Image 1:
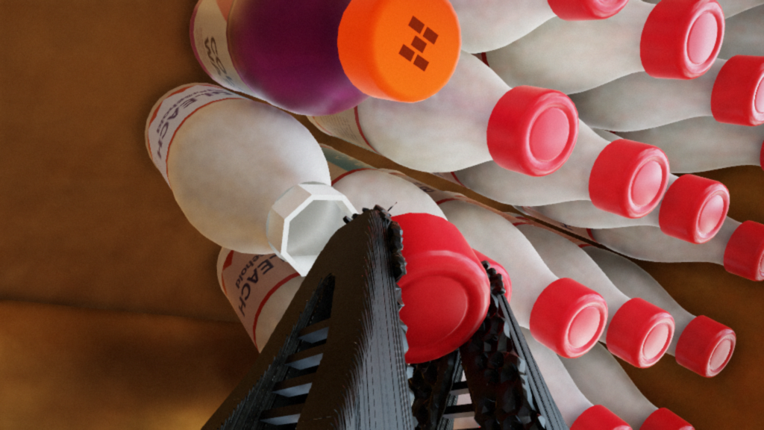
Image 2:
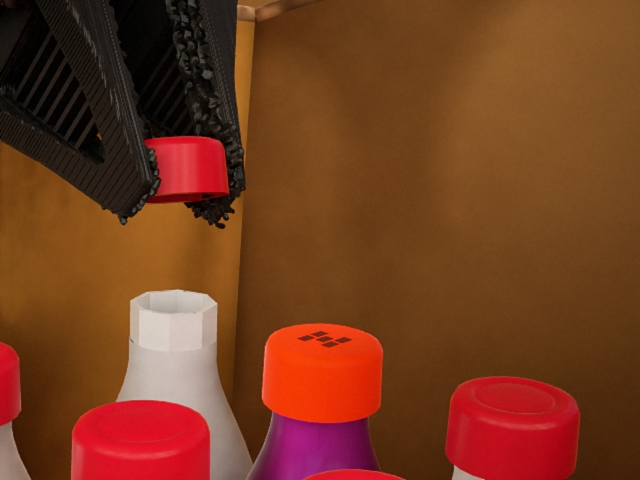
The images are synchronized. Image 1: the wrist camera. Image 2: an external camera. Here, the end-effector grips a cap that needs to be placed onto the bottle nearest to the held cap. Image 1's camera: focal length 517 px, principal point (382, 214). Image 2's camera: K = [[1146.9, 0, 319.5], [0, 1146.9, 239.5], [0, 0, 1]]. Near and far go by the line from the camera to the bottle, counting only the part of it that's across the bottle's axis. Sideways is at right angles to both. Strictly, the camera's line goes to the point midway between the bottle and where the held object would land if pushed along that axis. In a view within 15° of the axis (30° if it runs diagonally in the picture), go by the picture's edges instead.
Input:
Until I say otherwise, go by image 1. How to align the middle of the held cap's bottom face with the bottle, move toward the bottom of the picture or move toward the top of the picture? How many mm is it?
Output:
5.3 mm down

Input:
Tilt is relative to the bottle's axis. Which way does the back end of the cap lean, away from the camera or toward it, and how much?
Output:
Toward the camera, 3.5 degrees.

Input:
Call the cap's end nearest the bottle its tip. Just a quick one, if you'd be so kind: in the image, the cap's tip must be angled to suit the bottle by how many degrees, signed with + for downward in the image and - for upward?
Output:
+18.2°

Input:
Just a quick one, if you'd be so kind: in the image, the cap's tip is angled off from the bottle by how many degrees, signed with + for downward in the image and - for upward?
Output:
-18.2°

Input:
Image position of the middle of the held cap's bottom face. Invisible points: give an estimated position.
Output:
(405, 270)

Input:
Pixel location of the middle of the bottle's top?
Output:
(323, 235)

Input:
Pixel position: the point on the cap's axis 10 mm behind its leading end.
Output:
(419, 299)

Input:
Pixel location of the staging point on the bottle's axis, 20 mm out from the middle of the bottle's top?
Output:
(357, 264)

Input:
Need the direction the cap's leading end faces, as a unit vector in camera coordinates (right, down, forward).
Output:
[-0.24, -0.49, 0.84]

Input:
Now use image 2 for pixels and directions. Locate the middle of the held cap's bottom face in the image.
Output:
(174, 198)

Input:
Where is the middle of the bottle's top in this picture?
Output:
(174, 302)

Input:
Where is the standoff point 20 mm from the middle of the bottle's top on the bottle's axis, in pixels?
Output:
(175, 232)

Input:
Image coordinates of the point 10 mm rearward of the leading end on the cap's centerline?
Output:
(171, 161)

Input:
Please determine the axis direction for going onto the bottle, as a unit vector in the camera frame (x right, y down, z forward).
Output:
[-0.05, 0.97, 0.24]

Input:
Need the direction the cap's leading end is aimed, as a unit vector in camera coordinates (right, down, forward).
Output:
[0.08, 1.00, -0.05]

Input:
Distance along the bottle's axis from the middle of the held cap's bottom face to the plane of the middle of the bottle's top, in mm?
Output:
31.1 mm

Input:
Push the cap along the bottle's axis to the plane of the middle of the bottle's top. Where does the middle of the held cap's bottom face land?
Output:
(172, 309)

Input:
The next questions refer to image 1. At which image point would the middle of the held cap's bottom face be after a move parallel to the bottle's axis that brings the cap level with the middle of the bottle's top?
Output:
(344, 226)

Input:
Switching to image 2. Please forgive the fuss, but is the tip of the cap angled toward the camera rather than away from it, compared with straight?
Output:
Yes

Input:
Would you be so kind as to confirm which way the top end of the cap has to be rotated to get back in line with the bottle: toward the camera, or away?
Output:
Toward

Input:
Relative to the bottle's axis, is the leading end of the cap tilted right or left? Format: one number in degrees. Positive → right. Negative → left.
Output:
5.5

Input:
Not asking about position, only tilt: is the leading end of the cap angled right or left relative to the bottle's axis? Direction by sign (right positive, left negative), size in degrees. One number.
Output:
5.5

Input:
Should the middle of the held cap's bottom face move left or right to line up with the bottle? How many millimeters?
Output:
0.5 mm right
